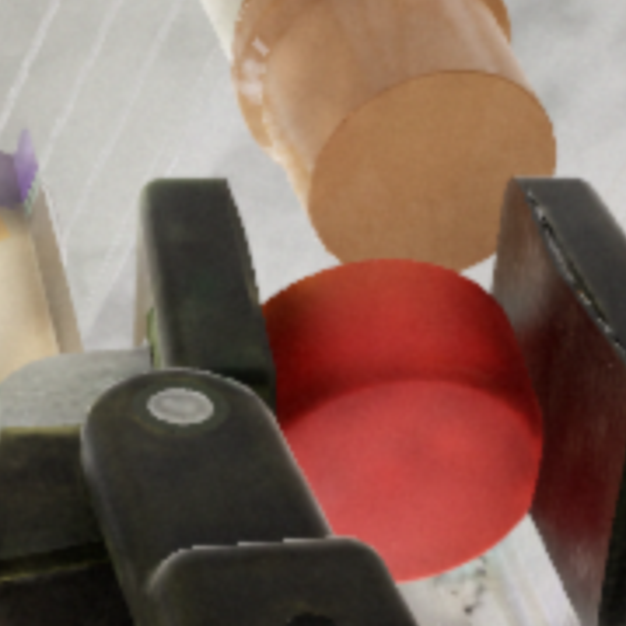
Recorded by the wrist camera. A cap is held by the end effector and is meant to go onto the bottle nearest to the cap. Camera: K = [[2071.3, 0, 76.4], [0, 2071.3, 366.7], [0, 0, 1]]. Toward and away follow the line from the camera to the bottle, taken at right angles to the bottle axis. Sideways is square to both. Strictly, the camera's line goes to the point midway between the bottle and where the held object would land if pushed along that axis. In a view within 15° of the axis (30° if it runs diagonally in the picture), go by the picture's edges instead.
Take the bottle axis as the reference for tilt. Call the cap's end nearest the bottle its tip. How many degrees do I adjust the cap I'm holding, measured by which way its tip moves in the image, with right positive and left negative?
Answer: -8°
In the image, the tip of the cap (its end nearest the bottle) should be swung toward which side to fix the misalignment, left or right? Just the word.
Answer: left
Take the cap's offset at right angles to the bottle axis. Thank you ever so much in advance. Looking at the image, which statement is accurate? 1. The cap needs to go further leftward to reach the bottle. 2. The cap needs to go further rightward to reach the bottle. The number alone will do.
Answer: 2
